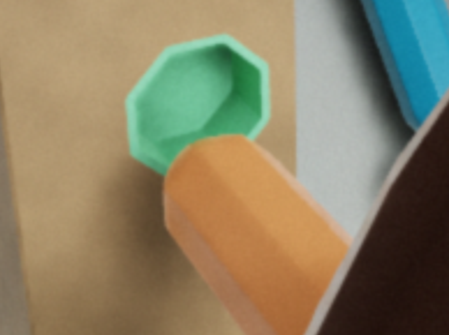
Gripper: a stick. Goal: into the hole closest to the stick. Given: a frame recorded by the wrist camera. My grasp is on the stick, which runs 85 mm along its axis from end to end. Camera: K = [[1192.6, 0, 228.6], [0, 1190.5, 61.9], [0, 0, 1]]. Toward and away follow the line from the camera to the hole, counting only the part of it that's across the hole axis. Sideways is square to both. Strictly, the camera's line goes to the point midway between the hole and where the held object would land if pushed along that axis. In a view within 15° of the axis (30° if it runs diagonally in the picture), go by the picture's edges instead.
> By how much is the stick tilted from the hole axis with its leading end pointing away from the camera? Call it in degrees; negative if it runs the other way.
0
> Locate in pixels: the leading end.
(202, 170)
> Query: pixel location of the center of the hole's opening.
(200, 109)
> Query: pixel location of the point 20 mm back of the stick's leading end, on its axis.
(262, 241)
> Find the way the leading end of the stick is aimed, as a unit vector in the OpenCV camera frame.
[-0.42, -0.40, 0.82]
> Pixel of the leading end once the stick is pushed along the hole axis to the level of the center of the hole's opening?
(164, 125)
